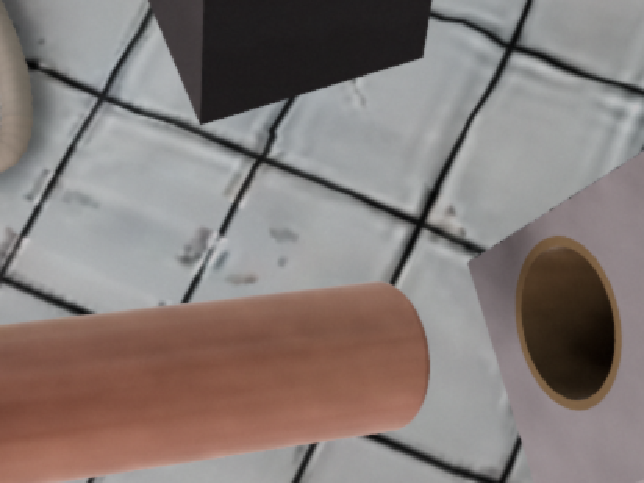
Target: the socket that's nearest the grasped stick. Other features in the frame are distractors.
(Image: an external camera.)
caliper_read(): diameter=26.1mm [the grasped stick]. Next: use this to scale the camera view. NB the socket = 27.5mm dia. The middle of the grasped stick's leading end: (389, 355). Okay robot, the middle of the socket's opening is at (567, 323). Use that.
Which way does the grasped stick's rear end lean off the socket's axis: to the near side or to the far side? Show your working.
If it were straight, the grasped stick would be seen about 58° from end-on
It's seen about 56° from end-on
Its rear end leans 58 - 56 = 2° to the near side, so its leading end points to the far side
Final answer: near side
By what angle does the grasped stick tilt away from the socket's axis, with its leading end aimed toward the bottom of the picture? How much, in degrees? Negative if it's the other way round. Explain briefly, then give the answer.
Leading end at (389, 355)
50 mm back along its center line: (138, 389)
If it were straight, that would be at (135, 401)
The difference has a component of 11.2 px toward the top of the picture
At about 6.13 px/mm, that's 11.2 / 6.13 = 1.8 mm
Its rear end leans asin(1.8 / 50) = 2° that way, so its leading end points toward the bottom of the picture
Final answer: 2
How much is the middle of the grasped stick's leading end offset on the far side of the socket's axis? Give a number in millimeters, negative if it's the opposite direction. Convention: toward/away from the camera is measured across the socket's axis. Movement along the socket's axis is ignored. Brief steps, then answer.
Leading end at (389, 355), socket at (567, 323)
Gap along the axis ≈ 30.9 mm
Pushed straight in, it lands at (532, 329)
Its miss has a component of 35.2 px to the far side
Scale that way ≈ 3.25 px/mm
Offset = 35.2 / 3.25 = 10.8 mm
Final answer: 10.8
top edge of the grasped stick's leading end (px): (378, 281)
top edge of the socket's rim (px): (553, 246)
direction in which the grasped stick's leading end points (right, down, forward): [0.79, -0.08, 0.60]
